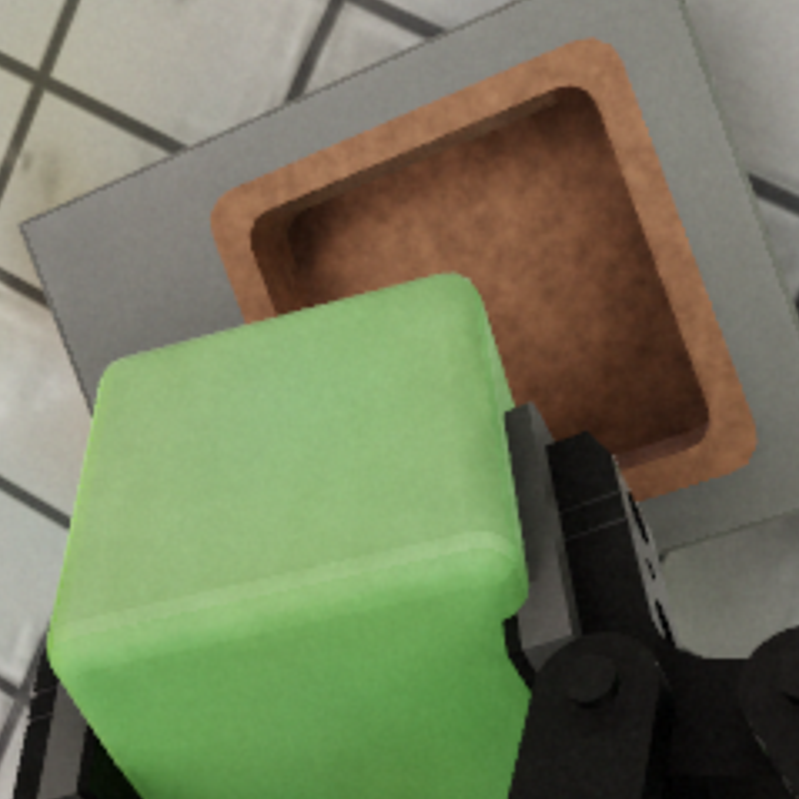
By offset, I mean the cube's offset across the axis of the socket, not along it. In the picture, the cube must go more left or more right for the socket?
More right

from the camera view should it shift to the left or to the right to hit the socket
to the right

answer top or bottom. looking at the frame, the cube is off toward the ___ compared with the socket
bottom

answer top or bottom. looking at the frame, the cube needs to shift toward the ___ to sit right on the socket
top

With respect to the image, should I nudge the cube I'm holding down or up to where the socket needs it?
up

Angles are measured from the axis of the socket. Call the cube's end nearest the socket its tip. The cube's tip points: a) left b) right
a

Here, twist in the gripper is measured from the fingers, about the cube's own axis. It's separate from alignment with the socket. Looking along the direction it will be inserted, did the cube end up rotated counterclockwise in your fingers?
No

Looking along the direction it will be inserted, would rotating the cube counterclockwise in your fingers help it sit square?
Yes

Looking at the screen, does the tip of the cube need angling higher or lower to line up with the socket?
Lower

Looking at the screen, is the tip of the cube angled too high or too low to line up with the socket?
Too high

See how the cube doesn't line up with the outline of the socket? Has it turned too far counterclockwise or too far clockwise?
clockwise
